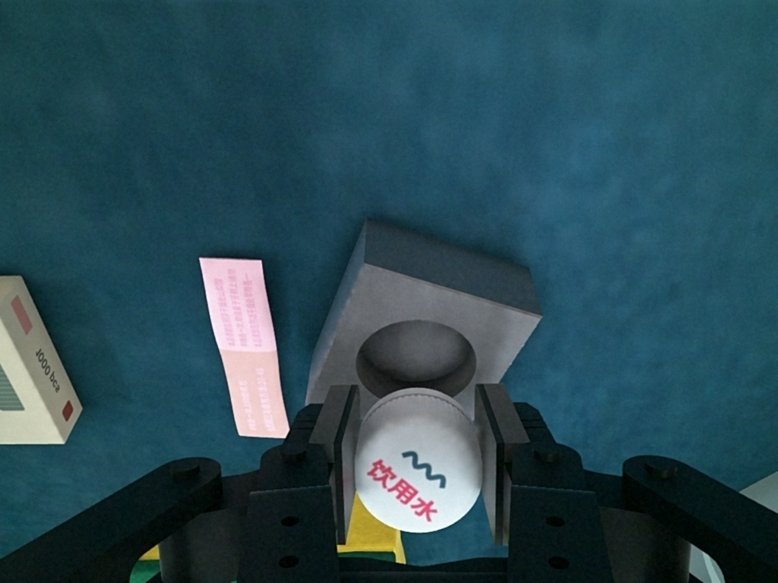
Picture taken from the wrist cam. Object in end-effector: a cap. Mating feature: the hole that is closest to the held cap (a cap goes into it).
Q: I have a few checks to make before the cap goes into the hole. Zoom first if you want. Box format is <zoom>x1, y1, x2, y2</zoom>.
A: <zoom>210, 260, 520, 570</zoom>
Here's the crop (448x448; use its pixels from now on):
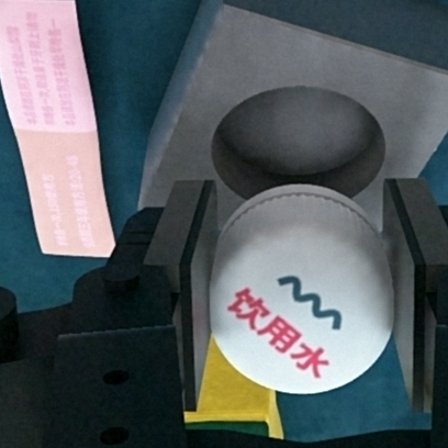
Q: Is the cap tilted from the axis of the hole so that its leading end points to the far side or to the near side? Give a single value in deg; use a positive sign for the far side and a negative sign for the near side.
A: 26
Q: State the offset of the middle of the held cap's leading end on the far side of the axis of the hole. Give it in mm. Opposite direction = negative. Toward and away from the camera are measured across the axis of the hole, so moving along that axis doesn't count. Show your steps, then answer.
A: Leading end at (300, 266), hole at (298, 152)
Gap along the axis ≈ 18.0 mm
Pushed straight in, it lands at (297, 191)
Its miss has a component of 38.5 px to the far side
Scale that way ≈ 3.74 px/mm
Offset = 38.5 / 3.74 = 10.3 mm
=> 10.3
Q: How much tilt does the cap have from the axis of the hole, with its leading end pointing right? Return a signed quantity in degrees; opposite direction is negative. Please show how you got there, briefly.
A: Leading end at (300, 266)
10 mm back along its center line: (300, 293)
If it were straight, that would be at (301, 314)
The difference has a component of 0.5 px left
At about 6.0 px/mm, that's 0.5 / 6.0 = 0.1 mm
Its back end leans asin(0.1 / 10) = 1° that way, so its leading end points right
=> 1
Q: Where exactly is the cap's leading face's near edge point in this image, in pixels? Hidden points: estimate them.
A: (297, 184)
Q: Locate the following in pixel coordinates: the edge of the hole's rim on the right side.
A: (385, 149)
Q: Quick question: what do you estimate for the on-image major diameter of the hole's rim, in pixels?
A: 174 px
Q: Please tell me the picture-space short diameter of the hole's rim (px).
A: 125 px
